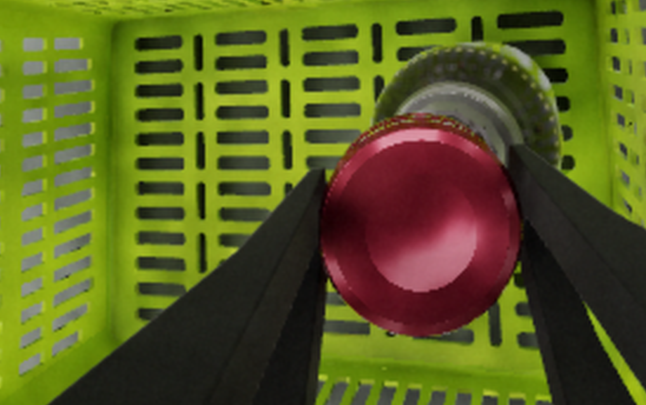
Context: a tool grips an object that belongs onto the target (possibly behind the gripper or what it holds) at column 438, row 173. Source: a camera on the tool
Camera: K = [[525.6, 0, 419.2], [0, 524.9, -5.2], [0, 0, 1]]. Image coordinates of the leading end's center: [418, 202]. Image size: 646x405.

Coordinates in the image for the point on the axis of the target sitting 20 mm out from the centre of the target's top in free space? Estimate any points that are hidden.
[422, 196]

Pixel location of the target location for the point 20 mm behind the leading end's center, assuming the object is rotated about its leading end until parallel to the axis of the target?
[393, 237]

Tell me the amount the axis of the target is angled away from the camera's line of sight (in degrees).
18°

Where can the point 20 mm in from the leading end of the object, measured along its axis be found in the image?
[421, 232]

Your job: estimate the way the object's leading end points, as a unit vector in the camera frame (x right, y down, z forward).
[-0.04, 0.12, 0.99]

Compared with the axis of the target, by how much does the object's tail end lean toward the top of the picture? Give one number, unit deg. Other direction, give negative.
+3

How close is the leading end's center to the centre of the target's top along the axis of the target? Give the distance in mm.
23.3 mm

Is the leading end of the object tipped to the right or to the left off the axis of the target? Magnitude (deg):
left, 15°

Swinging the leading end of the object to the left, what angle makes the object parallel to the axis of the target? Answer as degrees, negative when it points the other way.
-15

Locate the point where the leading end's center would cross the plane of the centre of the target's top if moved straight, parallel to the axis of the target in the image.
[438, 174]
